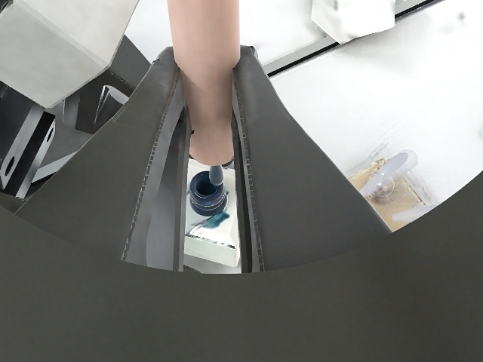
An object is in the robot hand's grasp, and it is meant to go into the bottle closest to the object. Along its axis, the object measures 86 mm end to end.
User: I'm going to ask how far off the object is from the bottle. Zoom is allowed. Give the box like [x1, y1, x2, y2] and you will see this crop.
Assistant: [160, 120, 260, 220]
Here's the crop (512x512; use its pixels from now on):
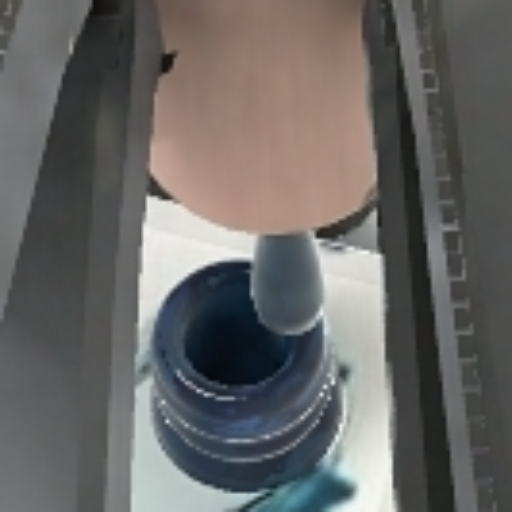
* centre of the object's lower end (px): [290, 311]
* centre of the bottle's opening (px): [237, 330]
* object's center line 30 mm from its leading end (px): [271, 67]
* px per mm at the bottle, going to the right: 15.1
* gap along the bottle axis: 4.1 mm
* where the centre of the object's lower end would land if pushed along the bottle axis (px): [292, 337]
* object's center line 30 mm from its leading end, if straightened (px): [271, 81]
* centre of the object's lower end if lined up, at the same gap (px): [234, 305]
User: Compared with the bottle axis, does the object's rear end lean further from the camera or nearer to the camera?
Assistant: further
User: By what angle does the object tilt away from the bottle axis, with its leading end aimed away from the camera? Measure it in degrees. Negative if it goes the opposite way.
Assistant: -1.6
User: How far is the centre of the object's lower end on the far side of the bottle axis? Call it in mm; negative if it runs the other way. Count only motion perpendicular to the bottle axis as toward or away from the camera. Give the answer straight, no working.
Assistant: -0.9
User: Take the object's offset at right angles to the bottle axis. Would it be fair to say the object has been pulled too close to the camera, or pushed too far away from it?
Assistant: pulled
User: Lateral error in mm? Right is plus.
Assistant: 3.5 mm
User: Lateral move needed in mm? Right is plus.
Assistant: -3.5 mm
